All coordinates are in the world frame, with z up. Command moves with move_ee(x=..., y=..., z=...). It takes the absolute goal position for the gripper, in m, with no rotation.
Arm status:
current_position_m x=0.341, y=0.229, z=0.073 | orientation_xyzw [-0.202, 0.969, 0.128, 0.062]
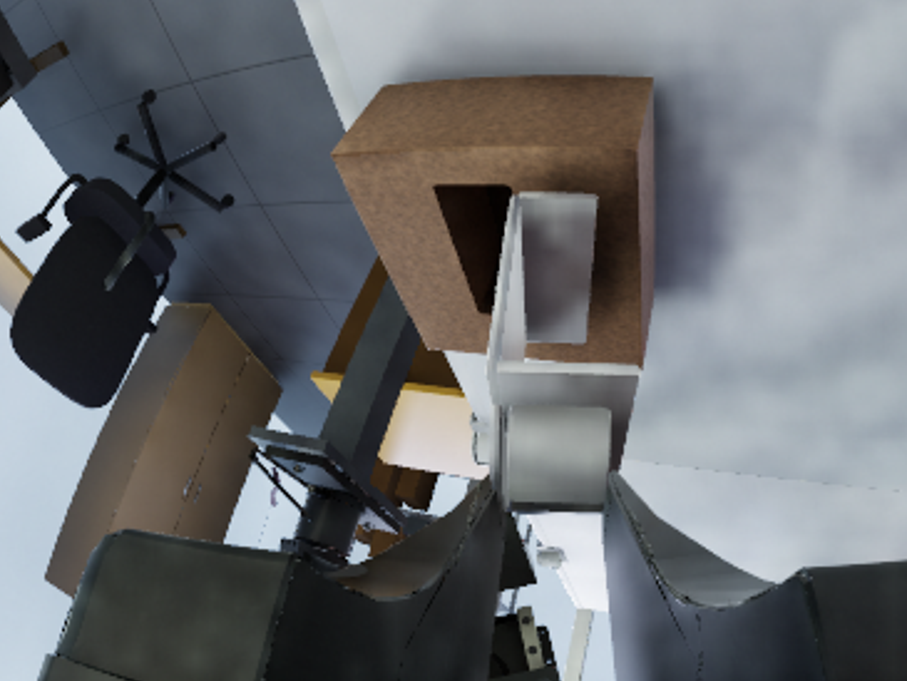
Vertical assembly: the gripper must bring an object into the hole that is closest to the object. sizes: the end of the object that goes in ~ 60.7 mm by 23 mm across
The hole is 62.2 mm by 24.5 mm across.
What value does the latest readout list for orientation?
[-0.202, 0.969, 0.128, 0.062]

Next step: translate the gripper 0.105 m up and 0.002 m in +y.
move_ee(x=0.341, y=0.231, z=0.178)
